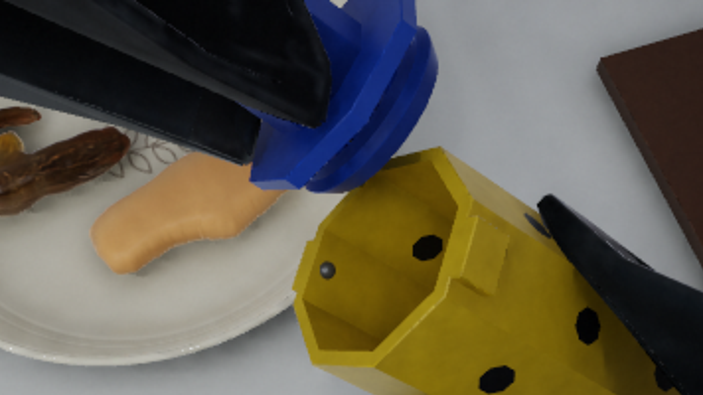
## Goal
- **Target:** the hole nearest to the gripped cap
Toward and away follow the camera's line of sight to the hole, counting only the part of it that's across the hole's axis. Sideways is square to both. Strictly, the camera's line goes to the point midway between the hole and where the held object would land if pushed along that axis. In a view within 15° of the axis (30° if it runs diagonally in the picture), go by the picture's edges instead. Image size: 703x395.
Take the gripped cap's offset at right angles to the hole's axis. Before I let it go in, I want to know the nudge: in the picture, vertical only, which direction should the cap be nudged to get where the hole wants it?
Down
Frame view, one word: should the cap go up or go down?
down
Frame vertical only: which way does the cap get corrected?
Toward the bottom
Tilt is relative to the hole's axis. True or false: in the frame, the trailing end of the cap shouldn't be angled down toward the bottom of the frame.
False
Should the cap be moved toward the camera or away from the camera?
toward the camera
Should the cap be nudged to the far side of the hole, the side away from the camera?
No
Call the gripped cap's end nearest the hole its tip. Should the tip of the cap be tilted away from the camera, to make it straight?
Yes
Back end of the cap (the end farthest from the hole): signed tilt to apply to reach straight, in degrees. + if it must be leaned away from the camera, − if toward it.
-9°
